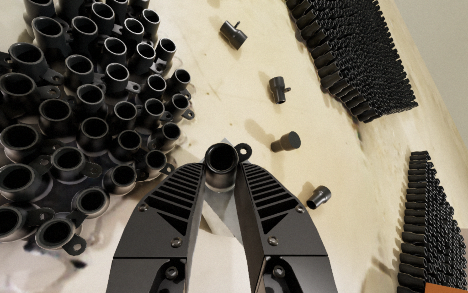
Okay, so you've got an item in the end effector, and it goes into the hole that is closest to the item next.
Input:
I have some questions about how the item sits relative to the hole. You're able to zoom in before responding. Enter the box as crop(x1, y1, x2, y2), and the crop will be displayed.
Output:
crop(170, 120, 270, 220)
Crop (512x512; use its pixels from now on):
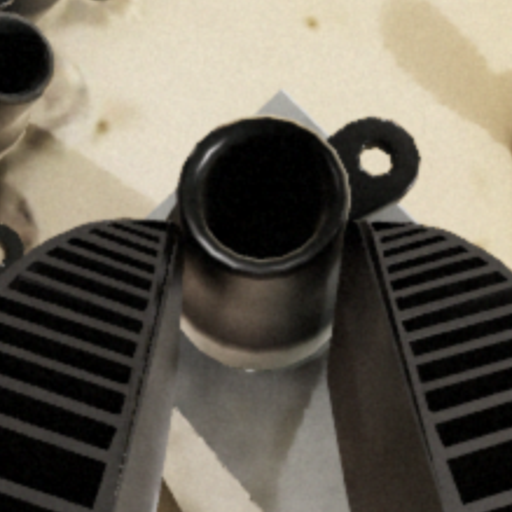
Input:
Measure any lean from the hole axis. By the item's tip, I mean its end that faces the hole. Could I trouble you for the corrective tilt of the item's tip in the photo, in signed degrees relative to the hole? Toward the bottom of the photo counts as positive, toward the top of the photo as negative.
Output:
-3°
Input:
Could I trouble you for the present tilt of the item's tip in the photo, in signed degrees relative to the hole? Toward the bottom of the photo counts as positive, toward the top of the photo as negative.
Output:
+3°
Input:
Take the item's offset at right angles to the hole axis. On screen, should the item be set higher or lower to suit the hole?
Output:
higher
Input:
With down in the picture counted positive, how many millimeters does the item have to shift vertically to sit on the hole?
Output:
-1 mm
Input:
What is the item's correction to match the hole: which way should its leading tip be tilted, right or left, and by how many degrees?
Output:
Right, 14 degrees
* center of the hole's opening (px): [267, 276]
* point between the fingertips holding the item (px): [259, 291]
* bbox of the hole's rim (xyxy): [178, 186, 359, 371]
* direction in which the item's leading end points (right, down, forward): [-0.07, 0.34, 0.94]
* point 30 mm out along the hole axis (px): [211, 238]
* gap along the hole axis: 4 mm
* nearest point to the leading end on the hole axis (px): [261, 272]
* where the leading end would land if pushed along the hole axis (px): [266, 281]
